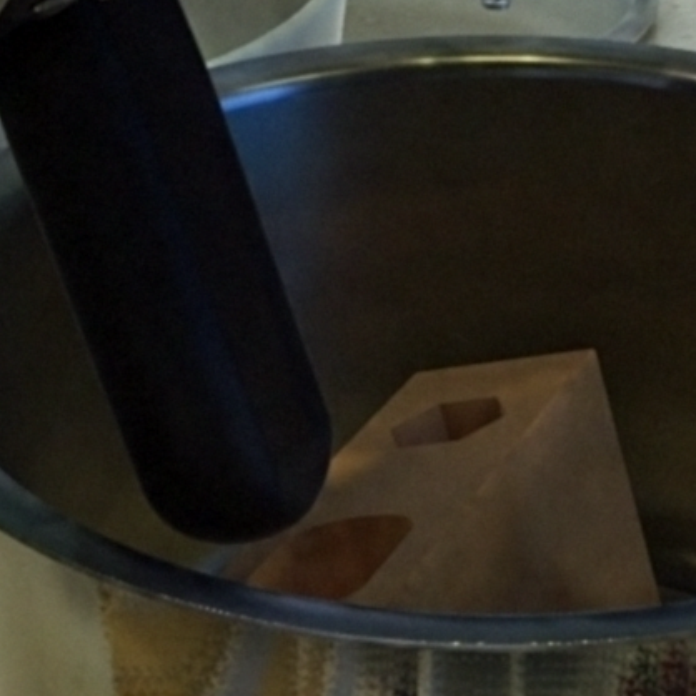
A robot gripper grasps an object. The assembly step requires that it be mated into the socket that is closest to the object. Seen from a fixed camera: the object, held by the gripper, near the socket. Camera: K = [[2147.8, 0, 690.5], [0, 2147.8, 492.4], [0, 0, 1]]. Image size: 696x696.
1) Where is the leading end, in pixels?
(269, 533)
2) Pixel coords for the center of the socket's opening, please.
(322, 563)
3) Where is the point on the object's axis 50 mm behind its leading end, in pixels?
(132, 187)
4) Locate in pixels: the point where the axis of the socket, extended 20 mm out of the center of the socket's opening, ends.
(280, 433)
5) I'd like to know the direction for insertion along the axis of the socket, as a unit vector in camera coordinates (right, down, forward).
[0.22, 0.90, 0.37]
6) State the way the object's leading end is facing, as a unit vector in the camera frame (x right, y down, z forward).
[0.29, 0.90, 0.34]
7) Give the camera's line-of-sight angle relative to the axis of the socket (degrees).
69.2 degrees
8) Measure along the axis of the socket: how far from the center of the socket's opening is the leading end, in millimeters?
8.1 mm
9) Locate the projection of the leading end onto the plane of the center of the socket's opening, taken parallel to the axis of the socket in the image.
(287, 585)
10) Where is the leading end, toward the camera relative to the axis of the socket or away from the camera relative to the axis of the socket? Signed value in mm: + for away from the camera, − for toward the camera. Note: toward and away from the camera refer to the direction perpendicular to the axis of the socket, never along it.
-4.1
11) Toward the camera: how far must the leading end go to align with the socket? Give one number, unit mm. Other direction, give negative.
-4.1
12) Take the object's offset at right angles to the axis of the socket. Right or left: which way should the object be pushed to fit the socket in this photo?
It should be pushed to the right.
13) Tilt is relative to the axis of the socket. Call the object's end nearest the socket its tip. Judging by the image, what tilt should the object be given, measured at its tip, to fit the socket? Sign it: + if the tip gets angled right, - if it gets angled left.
-3.0°
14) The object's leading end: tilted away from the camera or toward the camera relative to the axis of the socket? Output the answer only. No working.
toward
